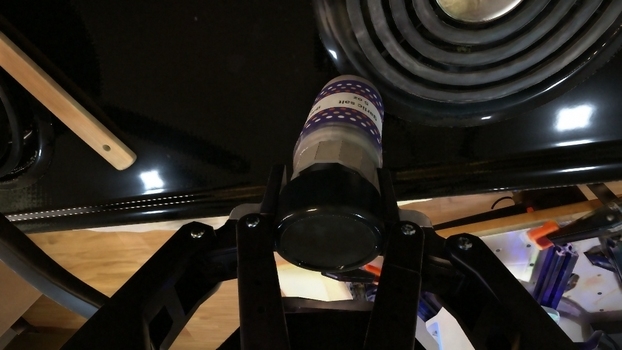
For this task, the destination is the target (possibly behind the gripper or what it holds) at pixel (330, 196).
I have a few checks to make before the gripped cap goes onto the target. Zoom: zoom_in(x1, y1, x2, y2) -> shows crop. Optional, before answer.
zoom_in(270, 110, 420, 260)
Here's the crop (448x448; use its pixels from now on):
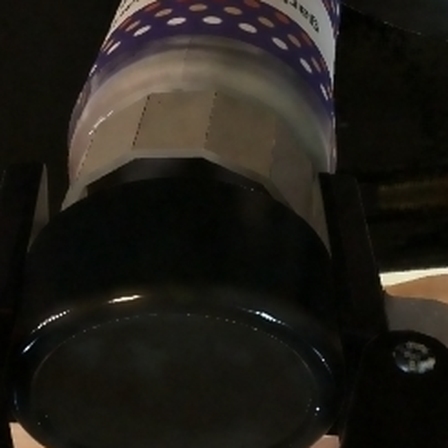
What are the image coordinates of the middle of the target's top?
(180, 258)
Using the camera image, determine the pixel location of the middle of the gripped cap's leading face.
(179, 282)
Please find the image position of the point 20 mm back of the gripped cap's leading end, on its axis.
(175, 397)
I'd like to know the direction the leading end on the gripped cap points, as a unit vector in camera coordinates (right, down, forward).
[0.07, -0.70, 0.71]
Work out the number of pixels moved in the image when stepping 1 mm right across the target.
6.7
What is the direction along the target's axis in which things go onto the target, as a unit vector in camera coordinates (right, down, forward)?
[0.17, -0.56, 0.81]
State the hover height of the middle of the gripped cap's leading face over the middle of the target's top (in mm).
5.2 mm
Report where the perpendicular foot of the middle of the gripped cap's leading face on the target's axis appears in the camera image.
(175, 279)
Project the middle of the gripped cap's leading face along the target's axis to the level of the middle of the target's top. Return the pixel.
(184, 261)
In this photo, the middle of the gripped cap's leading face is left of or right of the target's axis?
Right
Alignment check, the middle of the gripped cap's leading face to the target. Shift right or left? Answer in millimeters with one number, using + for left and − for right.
0.7
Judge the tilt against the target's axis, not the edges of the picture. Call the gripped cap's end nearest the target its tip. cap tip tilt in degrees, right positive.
-7
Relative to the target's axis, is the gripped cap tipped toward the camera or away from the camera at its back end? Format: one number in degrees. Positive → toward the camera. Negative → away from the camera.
-9
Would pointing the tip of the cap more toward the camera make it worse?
Yes
